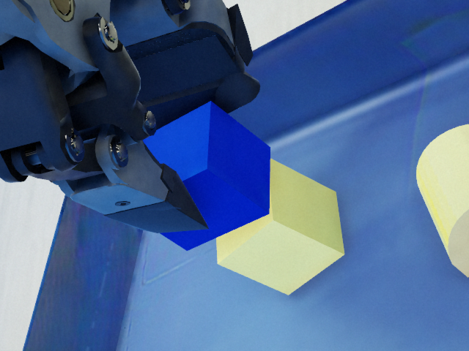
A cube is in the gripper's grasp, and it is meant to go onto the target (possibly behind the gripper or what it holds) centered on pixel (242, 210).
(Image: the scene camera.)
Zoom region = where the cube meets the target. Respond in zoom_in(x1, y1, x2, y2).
zoom_in(100, 120, 290, 310)
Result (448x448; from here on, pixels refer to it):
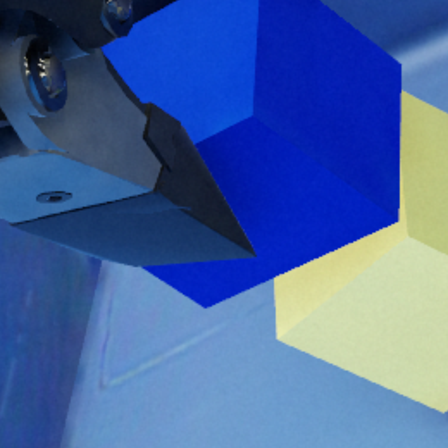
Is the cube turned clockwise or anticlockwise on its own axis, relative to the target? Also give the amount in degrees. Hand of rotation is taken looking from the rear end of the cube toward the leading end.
7 deg clockwise
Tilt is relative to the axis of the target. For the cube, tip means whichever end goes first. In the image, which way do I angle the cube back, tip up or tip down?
Tip up
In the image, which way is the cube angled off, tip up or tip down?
Tip down
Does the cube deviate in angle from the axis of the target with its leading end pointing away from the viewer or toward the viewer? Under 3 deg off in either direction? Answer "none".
Away
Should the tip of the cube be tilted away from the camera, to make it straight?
No
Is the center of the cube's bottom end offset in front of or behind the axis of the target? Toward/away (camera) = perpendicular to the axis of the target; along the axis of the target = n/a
Behind
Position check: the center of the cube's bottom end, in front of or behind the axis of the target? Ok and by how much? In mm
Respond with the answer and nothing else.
3.8 mm behind
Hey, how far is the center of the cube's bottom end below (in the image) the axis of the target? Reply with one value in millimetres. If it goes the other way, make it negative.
-1.2
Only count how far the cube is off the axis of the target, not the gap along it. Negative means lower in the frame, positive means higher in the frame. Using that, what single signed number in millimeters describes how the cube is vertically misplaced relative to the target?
+1.2 mm
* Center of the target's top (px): x=334, y=212
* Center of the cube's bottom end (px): x=303, y=187
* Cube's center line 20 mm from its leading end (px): x=208, y=119
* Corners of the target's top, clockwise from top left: x=268, y=190, x=393, y=85, x=407, y=236, x=275, y=340
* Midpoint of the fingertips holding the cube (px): x=205, y=144
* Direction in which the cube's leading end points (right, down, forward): [0.65, 0.47, 0.60]
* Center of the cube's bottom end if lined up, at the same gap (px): x=311, y=200
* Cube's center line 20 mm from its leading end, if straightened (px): x=191, y=131
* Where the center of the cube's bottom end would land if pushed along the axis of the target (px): x=326, y=198
